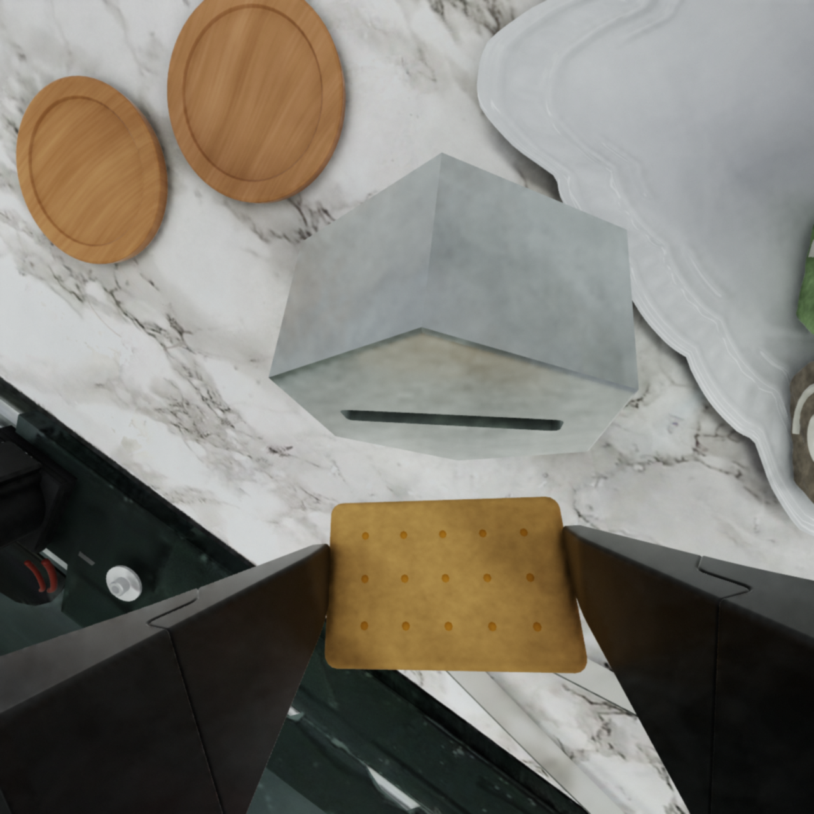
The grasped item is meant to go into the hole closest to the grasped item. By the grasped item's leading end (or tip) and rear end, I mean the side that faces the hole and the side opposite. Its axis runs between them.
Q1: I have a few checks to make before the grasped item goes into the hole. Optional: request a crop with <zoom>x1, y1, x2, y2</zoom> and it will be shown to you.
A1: <zoom>260, 360, 680, 780</zoom>
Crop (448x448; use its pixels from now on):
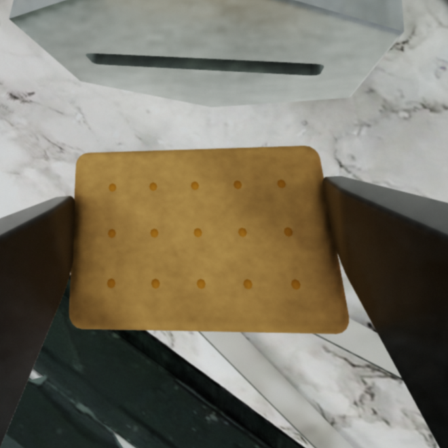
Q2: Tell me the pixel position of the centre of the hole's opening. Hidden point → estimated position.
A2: (199, 64)
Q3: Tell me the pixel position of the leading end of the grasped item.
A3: (193, 151)
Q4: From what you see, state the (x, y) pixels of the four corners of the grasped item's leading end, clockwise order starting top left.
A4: (76, 151), (316, 143), (311, 150), (85, 157)
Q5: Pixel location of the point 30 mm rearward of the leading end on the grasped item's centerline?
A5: (198, 290)
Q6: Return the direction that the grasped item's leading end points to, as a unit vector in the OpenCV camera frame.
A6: [0.00, -0.91, 0.42]
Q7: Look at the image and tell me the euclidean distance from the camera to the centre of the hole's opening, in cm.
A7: 11.7 cm
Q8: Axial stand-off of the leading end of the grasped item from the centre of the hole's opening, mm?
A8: 21.5 mm
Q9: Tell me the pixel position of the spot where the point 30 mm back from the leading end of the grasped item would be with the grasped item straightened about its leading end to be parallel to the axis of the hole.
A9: (182, 287)
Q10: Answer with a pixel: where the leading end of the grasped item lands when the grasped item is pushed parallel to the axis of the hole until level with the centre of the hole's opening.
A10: (200, 67)
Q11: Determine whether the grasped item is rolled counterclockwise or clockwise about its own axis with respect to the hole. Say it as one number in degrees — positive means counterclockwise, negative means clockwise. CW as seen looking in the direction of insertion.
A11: -2
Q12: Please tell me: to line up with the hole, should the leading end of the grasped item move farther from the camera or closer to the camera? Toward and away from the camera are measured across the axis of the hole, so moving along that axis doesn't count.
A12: Closer
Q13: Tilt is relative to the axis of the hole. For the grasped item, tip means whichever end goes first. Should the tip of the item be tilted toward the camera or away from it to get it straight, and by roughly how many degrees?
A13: Toward the camera, 5°
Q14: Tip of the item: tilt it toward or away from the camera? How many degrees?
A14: Toward, 5°
